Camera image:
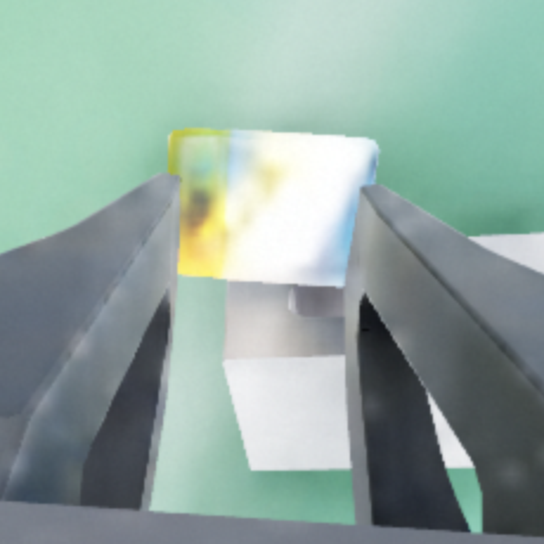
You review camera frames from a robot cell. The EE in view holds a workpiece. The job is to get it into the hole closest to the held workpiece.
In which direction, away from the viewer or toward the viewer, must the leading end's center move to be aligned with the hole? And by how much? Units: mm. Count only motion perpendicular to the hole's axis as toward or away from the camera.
Toward, 1.8 mm
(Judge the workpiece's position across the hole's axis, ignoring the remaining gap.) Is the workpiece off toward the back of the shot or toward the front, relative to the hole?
Toward the back
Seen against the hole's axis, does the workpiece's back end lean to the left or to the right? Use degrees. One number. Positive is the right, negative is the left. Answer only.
10.3
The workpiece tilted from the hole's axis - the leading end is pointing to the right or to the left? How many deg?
Left, 10.3 degrees
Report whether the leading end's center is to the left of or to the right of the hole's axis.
Left
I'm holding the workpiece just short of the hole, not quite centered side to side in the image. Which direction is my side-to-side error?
Leftward.
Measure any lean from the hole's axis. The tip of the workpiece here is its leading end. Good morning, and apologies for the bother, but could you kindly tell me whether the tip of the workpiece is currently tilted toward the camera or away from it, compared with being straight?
Toward
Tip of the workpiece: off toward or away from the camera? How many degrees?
Toward, 11.3°
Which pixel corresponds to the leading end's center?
[260, 277]
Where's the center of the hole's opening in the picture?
[389, 296]
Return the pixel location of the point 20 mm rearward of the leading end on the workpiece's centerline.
[272, 149]
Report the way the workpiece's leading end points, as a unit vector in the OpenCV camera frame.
[-0.03, 0.75, 0.66]
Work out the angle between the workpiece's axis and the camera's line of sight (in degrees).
46.8 degrees
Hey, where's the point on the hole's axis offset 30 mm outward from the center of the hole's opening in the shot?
[387, 135]
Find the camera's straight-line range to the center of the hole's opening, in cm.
13.3 cm
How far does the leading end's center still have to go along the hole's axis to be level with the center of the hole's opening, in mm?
4.2 mm
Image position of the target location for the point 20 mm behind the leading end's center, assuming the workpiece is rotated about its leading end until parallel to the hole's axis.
[241, 174]
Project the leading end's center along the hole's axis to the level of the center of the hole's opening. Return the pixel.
[263, 296]
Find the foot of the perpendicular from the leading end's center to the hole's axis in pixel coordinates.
[389, 277]
